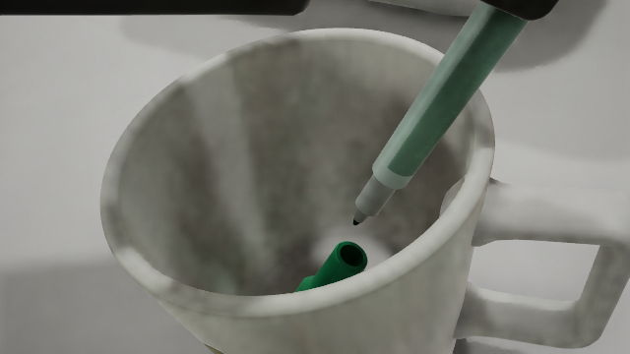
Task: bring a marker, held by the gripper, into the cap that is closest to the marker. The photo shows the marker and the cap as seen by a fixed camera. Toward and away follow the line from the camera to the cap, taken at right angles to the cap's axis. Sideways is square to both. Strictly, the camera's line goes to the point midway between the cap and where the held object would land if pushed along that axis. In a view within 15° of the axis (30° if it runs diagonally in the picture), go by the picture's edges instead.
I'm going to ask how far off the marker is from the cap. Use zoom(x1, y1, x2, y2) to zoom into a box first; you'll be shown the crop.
zoom(250, 140, 420, 310)
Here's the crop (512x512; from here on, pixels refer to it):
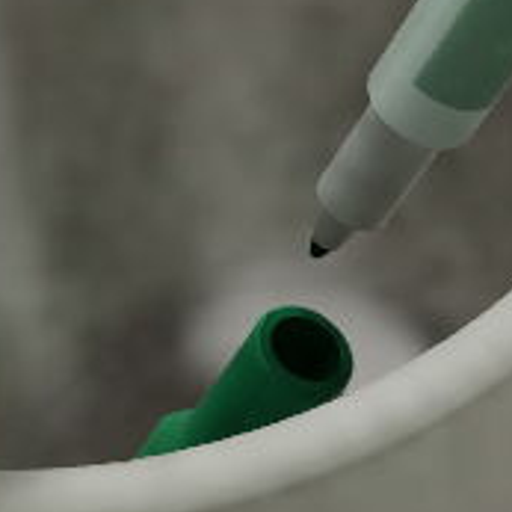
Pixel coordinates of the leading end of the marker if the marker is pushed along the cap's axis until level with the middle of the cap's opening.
(281, 301)
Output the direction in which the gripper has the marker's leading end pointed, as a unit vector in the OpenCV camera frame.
[-0.37, 0.65, 0.66]
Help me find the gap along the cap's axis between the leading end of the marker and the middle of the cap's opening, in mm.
7 mm
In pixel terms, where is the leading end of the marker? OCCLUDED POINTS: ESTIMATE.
(313, 256)
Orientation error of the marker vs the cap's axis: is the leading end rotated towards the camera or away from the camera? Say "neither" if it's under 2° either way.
neither
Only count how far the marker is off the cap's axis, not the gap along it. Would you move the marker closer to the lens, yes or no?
Yes
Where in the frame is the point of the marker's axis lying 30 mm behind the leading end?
(468, 35)
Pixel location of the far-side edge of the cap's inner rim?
(322, 325)
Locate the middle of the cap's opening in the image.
(306, 348)
